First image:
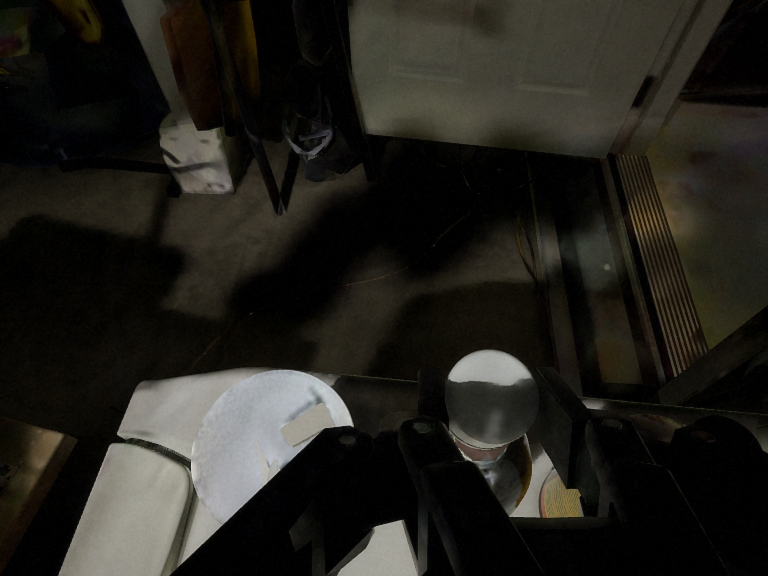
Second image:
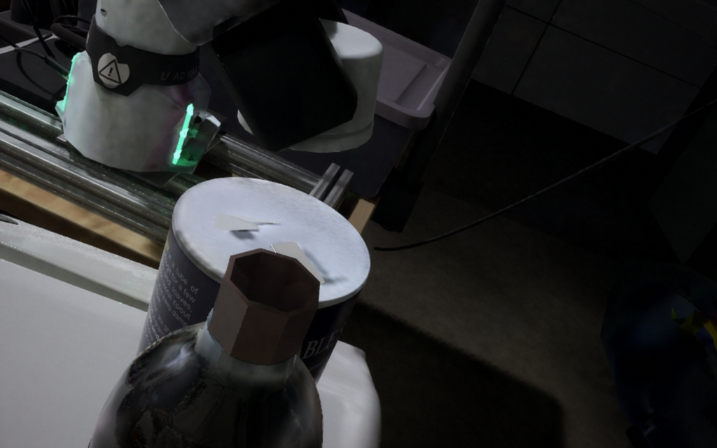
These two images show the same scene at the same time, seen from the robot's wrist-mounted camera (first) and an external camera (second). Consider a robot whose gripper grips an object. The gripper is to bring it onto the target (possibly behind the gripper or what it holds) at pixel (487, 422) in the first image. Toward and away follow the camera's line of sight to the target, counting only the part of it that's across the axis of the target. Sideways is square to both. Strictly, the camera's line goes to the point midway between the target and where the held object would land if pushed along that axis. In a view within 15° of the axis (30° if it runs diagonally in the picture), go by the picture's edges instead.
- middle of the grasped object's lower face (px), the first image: [482, 403]
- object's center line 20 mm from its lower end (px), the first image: [493, 395]
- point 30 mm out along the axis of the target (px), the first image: [501, 397]
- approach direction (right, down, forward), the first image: [0.01, 0.53, 0.84]
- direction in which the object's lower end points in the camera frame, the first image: [0.01, 0.35, 0.94]
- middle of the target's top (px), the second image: [274, 280]
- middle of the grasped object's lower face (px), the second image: [305, 123]
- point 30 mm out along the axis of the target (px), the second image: [312, 180]
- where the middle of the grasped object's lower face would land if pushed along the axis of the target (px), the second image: [258, 254]
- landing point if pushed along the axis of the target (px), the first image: [467, 434]

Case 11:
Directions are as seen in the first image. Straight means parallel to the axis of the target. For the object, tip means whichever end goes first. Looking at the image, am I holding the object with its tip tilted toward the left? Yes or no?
Yes

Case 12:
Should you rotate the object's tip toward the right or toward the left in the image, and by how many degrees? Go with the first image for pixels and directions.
Toward the right, 5.9°

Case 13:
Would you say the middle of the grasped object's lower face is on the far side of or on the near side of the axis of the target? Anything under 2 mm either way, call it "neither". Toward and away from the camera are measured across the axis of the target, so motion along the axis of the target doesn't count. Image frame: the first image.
near side

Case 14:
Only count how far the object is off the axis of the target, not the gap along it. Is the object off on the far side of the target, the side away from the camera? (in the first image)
No

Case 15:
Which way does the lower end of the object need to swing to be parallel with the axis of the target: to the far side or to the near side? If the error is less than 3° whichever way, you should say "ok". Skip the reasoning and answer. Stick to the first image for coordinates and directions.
near side

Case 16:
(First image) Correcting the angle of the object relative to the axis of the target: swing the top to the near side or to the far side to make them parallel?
far side

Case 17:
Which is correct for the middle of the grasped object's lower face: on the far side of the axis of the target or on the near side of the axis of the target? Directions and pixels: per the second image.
far side

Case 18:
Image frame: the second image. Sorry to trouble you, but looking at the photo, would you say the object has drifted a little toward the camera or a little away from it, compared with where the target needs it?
away
